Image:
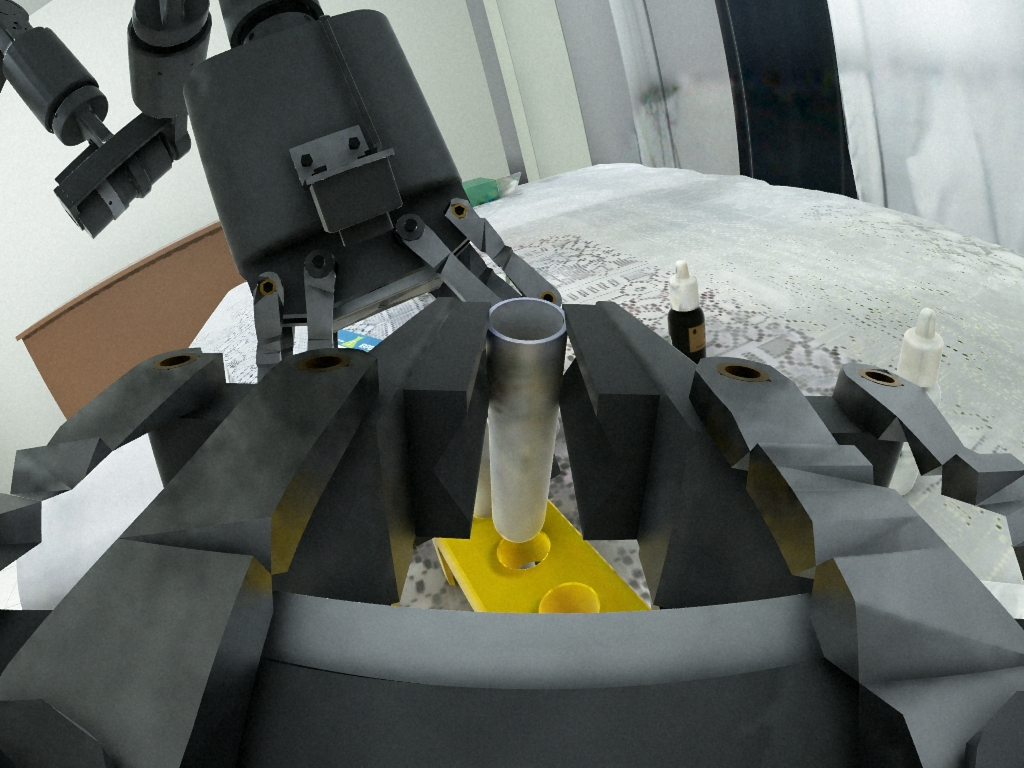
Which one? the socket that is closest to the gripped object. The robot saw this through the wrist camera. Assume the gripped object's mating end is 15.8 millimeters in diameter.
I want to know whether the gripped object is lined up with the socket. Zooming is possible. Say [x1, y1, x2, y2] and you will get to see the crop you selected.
[380, 400, 680, 700]
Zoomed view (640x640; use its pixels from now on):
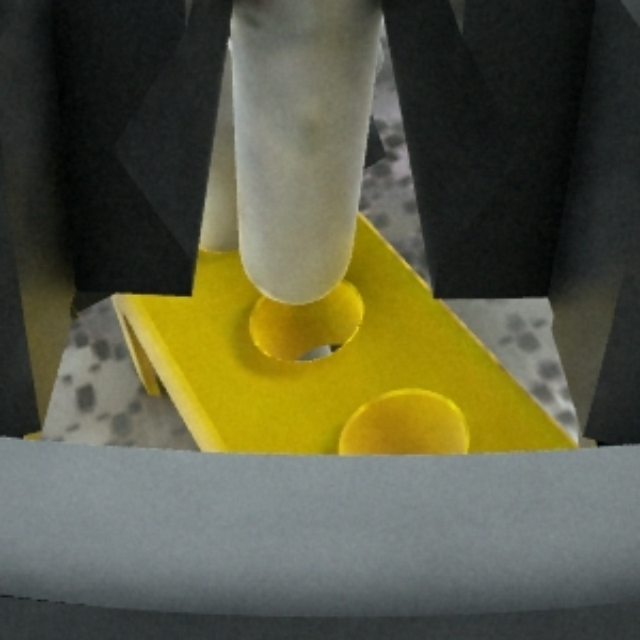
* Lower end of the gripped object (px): x=294, y=270
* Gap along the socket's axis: 5.1 mm
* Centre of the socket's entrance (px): x=306, y=316
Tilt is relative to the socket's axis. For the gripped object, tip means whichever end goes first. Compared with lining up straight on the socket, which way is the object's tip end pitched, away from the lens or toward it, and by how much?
Away from the lens, 13°
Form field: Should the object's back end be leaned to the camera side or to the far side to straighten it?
The back end should be leaned 13° to the far side.
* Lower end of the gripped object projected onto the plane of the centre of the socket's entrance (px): x=302, y=292
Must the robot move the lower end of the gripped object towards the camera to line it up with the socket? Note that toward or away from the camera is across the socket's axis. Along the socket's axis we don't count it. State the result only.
Yes
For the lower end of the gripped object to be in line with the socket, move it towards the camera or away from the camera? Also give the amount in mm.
Towards, 4.7 mm
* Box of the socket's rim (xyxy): [253, 275, 360, 360]
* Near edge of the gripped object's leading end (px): x=305, y=308
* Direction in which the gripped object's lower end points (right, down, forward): [-0.02, 0.75, 0.66]
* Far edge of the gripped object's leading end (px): x=284, y=234
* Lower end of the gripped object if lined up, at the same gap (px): x=298, y=294
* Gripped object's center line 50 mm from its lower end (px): x=306, y=24
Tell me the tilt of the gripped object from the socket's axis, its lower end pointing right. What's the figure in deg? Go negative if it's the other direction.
-11
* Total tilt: 17°
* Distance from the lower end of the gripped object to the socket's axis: 4.7 mm
